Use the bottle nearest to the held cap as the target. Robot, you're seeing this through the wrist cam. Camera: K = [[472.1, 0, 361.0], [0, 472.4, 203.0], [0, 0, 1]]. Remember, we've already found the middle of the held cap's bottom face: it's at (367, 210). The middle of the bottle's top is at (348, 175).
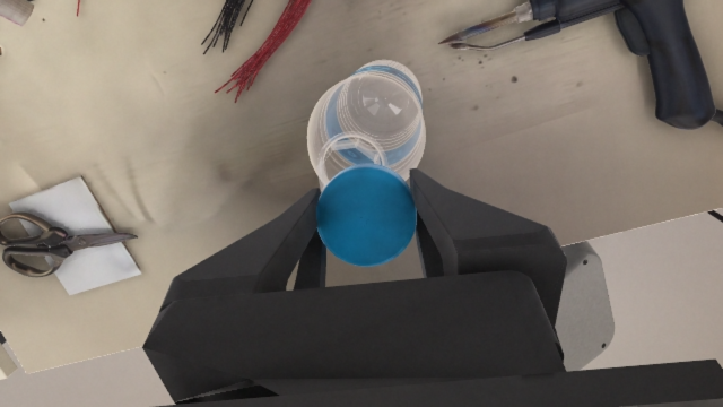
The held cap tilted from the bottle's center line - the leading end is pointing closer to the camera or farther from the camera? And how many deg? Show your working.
If it were straight, the held cap would be seen about 22° from end-on
It's seen about 11° from end-on
Its tail end leans 22 - 11 = 11° closer to the camera, so its leading end points farther from the camera
So: Farther, 11°
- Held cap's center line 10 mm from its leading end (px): (366, 216)
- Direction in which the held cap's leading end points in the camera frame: [0.06, -0.17, 0.98]
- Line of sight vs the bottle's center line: 19°
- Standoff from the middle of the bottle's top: 33.0 mm
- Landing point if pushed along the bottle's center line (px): (375, 180)
